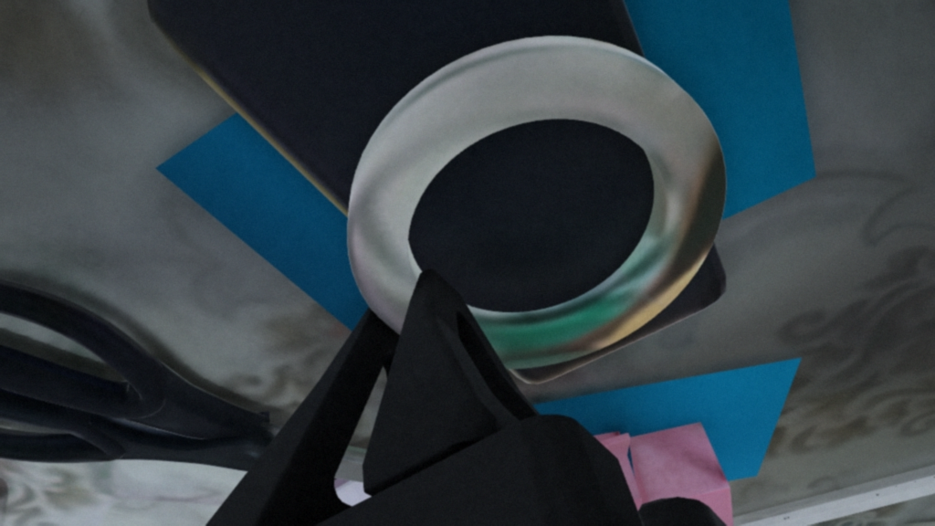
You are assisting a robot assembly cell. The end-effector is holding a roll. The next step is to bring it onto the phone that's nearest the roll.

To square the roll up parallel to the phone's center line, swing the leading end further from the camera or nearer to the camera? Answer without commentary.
Nearer

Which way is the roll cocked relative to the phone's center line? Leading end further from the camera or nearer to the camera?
Further

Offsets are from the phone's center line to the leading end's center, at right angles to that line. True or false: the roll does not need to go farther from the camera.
True

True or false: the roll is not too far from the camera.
False

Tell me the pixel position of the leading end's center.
[531, 221]

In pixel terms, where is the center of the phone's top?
[517, 189]

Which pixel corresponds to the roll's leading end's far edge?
[564, 337]

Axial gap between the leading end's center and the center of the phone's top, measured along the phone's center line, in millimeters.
6 mm

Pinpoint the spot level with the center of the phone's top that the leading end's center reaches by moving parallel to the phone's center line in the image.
[527, 207]
